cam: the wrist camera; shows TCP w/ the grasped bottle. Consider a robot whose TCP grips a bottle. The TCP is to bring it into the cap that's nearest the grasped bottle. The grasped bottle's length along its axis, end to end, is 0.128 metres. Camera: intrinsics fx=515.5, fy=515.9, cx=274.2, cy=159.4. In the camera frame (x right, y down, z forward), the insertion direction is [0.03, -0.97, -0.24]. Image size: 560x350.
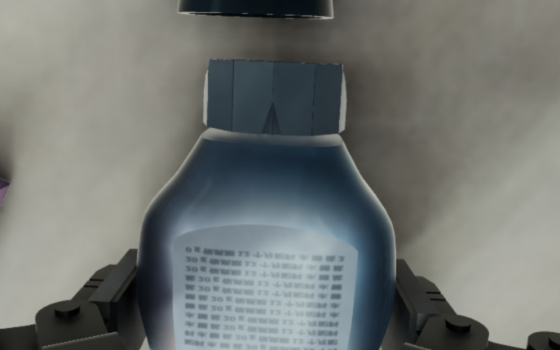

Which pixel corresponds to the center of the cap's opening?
(256, 15)
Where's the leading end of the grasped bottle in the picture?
(276, 60)
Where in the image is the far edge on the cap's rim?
(257, 17)
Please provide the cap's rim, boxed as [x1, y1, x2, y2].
[188, 12, 323, 18]
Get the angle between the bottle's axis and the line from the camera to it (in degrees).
89.8 deg
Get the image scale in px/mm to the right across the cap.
3.9
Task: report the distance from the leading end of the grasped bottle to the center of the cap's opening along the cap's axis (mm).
10.7 mm
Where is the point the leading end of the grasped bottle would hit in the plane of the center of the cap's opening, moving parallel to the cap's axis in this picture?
(278, 15)
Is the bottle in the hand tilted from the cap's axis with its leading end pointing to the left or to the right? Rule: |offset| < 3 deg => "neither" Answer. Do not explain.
neither
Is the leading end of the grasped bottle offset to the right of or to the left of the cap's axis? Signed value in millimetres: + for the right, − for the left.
5.4
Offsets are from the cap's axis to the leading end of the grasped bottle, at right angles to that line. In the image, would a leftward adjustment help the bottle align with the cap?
Yes
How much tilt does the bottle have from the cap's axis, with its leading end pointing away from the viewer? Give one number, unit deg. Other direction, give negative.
3.4
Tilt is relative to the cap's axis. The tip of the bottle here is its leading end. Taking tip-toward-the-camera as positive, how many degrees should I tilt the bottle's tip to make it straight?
3.4 degrees
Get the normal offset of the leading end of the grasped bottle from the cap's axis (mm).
10.7 mm
